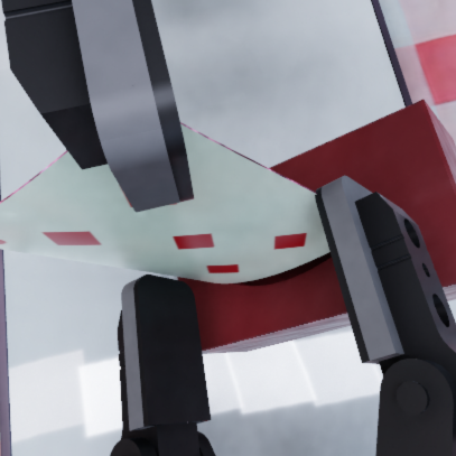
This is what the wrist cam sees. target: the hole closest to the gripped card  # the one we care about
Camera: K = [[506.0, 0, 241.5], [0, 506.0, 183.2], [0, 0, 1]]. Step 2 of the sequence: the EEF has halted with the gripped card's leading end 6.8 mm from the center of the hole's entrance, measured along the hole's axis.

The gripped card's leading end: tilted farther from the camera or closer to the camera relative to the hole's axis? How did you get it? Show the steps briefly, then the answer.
If it were straight, the gripped card would be seen about 29° from end-on
It's seen about 32° from end-on
Its rear end leans 32 - 29 = 3° farther from the camera, so its leading end points closer to the camera
=> closer

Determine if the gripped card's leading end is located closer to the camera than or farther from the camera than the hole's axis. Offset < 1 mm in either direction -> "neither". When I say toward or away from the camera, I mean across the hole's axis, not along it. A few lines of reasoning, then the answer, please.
Leading end at (293, 262), hole at (295, 261)
Gap along the axis ≈ 6.8 mm
Pushed straight in, it lands at (303, 265)
Its miss has a component of 9.0 px closer to the camera
Scale that way ≈ 2.93 px/mm
Offset = 9.0 / 2.93 = 3.1 mm
=> closer

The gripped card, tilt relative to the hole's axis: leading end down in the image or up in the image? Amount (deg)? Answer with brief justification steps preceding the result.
Leading end at (293, 262)
50 mm back along its center line: (173, 230)
If it were straight, that would be at (180, 237)
The difference has a component of 5.2 px up in the image
At about 4.71 px/mm, that's 5.2 / 4.71 = 1.1 mm
Its rear end leans asin(1.1 / 50) = 1° that way, so its leading end points down in the image
=> down, 1°

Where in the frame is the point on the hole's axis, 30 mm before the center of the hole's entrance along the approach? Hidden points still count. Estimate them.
(240, 249)

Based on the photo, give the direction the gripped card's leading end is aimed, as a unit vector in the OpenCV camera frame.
[0.59, 0.26, 0.76]
